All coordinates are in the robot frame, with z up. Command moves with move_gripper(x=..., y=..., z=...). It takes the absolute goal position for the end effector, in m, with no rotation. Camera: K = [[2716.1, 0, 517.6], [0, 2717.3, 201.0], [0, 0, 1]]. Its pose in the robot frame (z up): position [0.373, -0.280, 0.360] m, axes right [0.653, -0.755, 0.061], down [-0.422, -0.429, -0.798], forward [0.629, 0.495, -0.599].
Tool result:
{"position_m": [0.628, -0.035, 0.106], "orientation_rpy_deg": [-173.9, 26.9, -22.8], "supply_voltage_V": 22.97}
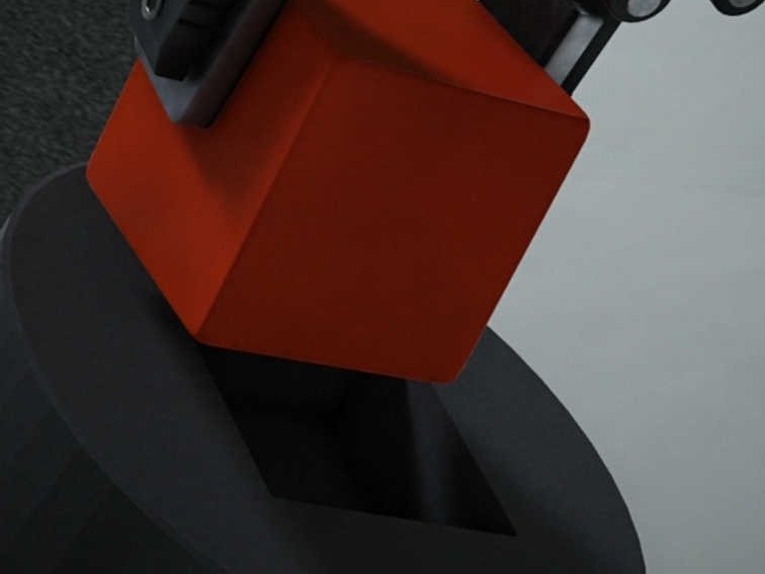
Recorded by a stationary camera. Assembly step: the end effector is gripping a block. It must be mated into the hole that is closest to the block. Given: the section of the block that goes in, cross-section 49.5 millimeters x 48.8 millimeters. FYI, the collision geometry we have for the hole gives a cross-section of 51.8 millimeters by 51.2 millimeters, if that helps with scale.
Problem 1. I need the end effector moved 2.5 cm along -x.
move_gripper(x=0.603, y=-0.035, z=0.106)
